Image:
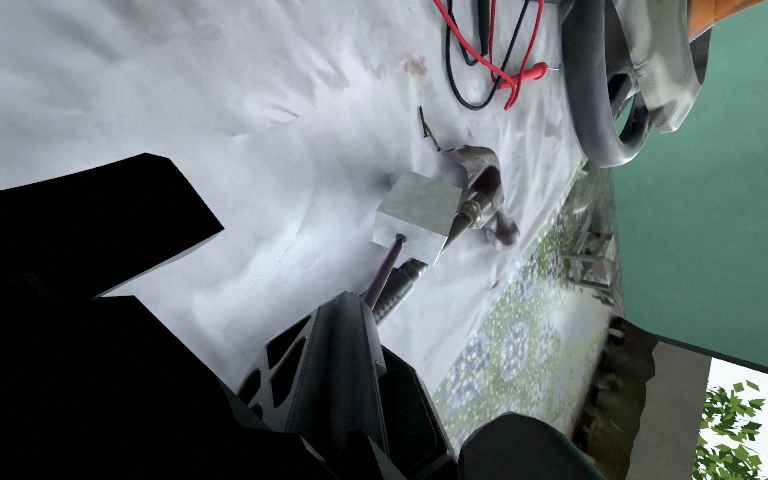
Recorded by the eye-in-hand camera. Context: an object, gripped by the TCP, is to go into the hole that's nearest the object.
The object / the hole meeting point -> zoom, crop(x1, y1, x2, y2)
crop(350, 210, 450, 310)
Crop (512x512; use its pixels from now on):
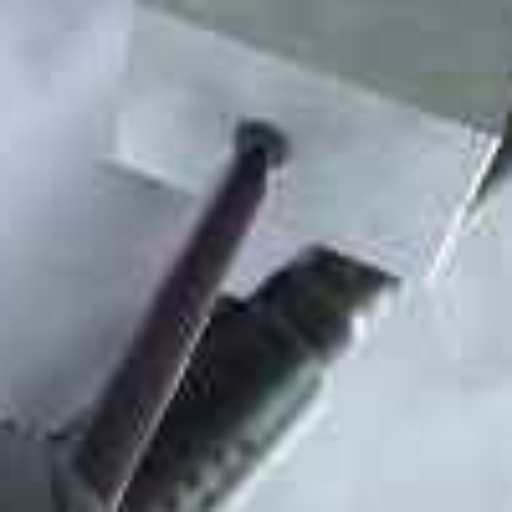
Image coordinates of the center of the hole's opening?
(260, 144)
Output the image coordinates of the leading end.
(256, 152)
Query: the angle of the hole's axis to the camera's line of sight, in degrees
46
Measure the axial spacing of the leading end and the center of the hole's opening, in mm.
1
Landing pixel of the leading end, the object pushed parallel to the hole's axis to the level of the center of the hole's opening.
(259, 145)
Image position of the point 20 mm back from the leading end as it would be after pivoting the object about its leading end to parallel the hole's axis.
(184, 290)
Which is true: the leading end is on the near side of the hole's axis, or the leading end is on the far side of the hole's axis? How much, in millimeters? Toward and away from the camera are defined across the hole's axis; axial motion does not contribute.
0 mm
